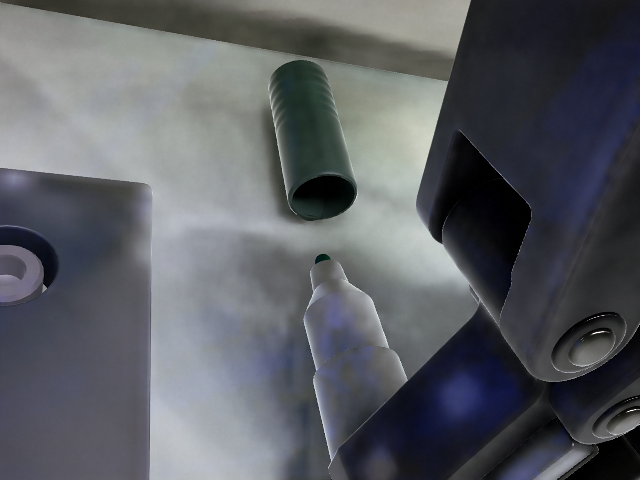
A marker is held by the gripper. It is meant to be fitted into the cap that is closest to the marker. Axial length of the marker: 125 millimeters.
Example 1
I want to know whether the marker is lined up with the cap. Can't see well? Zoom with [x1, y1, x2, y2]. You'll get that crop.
[150, 110, 420, 380]
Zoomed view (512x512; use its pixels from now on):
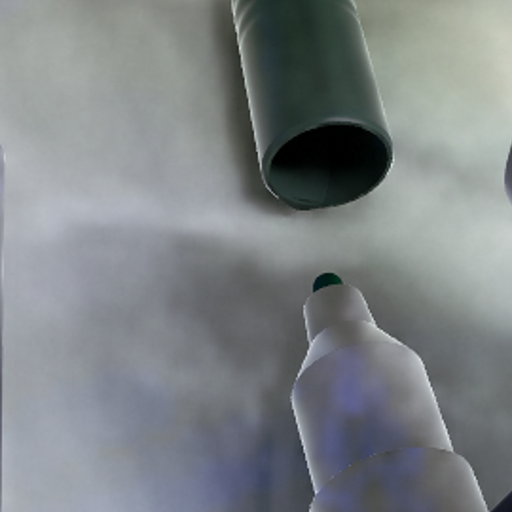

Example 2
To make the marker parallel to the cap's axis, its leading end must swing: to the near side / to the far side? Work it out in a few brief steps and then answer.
Leading end at (325, 277)
30 mm back along its center line: (390, 493)
If it were straight, that would be at (372, 508)
The difference has a component of 9.0 px to the near side
At about 4.25 px/mm, that's 9.0 / 4.25 = 2.1 mm
Its back end leans asin(2.1 / 30) = 4° that way, so its leading end points to the far side
Answer: near side

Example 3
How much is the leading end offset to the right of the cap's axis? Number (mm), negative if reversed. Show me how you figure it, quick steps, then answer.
Leading end at (325, 277), cap at (328, 166)
Gap along the axis ≈ 16.8 mm
Pushed straight in, it lands at (303, 171)
Its miss has a component of 25.9 px left
Scale that way ≈ 7.95 px/mm
Offset = 25.9 / 7.95 = 3.3 mm
Answer: -3.3

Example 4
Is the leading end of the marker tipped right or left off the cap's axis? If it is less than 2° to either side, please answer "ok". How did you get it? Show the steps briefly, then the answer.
Leading end at (325, 277)
30 mm back along its center line: (390, 493)
If it were straight, that would be at (372, 508)
The difference has a component of 21.2 px right
At about 9.72 px/mm, that's 21.2 / 9.72 = 2.2 mm
Its back end leans asin(2.2 / 30) = 4° that way, so its leading end points left
Answer: left

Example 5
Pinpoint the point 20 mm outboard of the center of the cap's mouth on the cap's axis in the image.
(357, 294)

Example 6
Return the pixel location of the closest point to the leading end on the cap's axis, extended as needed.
(352, 272)
